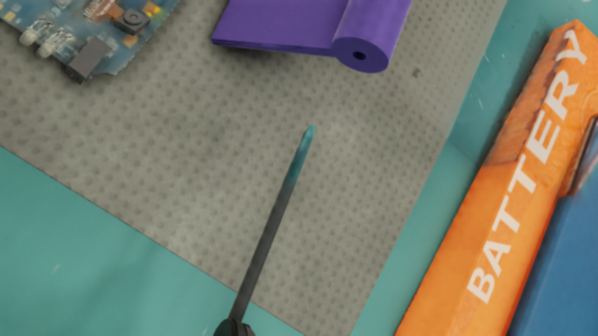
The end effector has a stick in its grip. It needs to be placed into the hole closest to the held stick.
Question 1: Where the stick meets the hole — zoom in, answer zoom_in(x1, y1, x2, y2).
zoom_in(240, 30, 450, 240)
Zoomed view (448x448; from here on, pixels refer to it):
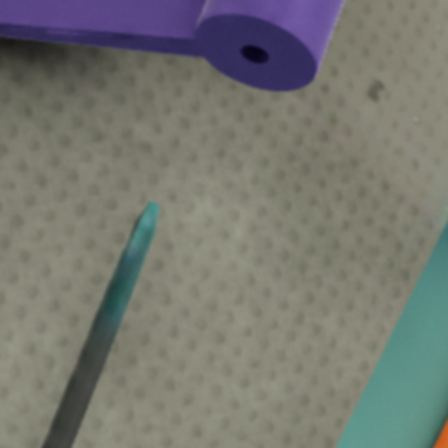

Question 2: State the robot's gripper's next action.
Tilt the stick's tail end 6 deg away from the viewer, pivoting on its leading end. Shift the stick 5.7 mm to the right and 4.1 mm toward the viewer. Then slide it straight in.
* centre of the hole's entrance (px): (254, 54)
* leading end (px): (153, 205)
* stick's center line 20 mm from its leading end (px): (105, 324)
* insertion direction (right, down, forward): [0.36, -0.89, 0.28]
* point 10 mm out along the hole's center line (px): (232, 110)
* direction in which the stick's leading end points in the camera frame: [0.34, -0.86, 0.38]
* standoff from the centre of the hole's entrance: 26.8 mm
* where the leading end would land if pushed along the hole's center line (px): (214, 53)
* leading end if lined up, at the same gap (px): (193, 210)
